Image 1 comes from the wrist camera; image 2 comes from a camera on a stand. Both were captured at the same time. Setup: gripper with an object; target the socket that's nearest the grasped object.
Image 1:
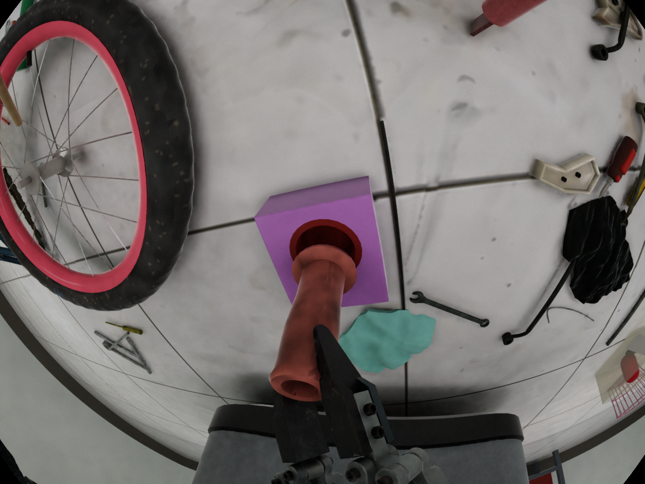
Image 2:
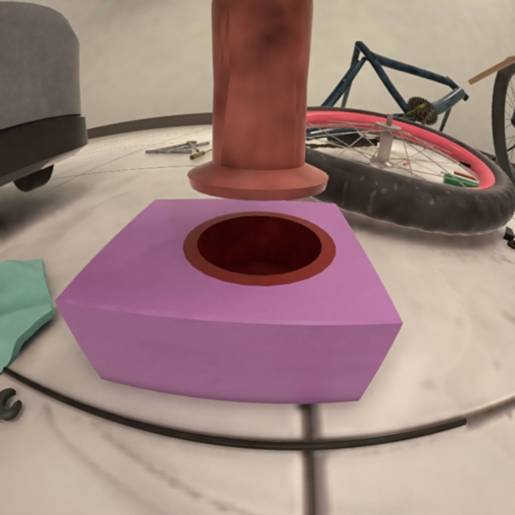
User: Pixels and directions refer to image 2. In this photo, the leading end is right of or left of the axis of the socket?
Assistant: left
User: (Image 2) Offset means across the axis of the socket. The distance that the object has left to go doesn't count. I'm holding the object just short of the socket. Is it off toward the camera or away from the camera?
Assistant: It's off toward the camera.
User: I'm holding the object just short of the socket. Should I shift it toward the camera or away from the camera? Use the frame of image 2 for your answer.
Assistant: I should shift it away from the camera.
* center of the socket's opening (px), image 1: (325, 251)
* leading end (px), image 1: (324, 271)
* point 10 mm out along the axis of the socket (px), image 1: (323, 259)
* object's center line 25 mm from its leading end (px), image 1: (319, 296)
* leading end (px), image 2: (257, 179)
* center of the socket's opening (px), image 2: (259, 239)
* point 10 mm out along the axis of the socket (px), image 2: (260, 212)
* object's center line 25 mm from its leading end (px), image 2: (259, 99)
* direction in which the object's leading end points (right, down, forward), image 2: [-0.02, 0.86, 0.52]
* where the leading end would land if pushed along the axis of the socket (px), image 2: (256, 241)
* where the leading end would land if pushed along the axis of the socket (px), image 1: (328, 252)
